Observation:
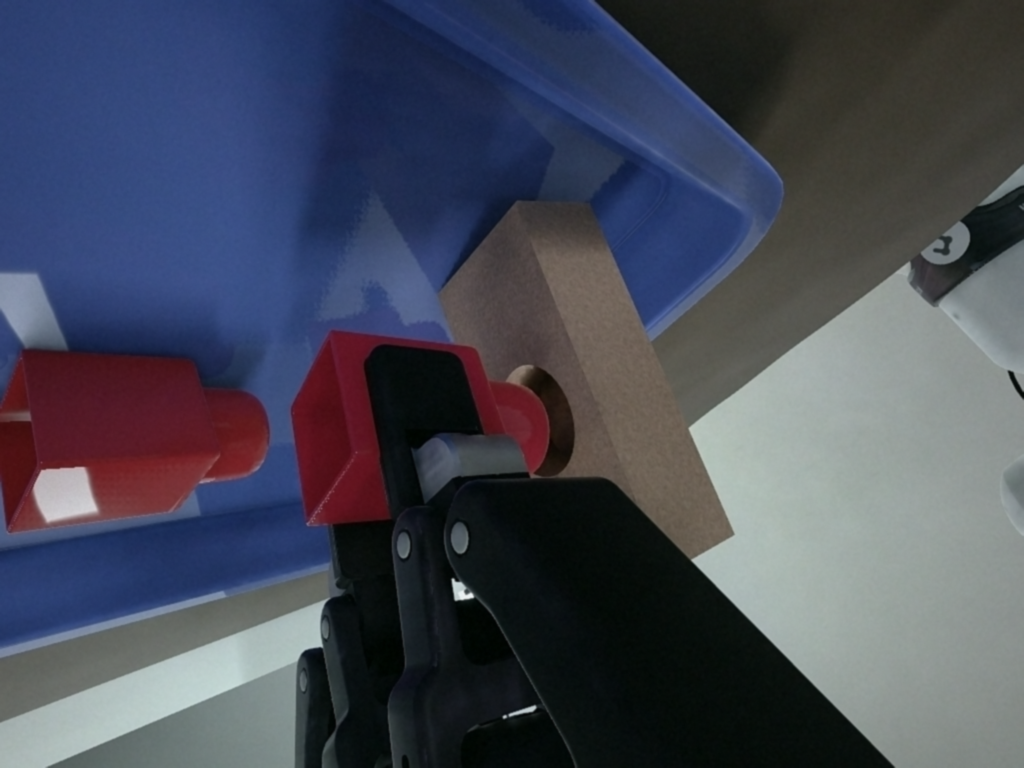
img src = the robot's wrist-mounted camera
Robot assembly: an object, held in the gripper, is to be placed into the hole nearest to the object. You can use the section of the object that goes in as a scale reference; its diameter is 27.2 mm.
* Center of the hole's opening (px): [534, 421]
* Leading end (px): [525, 432]
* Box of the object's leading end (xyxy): [500, 390, 553, 476]
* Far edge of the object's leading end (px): [500, 438]
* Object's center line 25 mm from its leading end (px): [446, 431]
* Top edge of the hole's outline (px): [519, 366]
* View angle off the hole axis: 52°
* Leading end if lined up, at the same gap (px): [523, 424]
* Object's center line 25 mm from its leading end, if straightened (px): [447, 454]
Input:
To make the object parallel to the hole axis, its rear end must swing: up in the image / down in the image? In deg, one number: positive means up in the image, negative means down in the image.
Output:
-13
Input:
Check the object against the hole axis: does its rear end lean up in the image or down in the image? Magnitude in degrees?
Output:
13° up
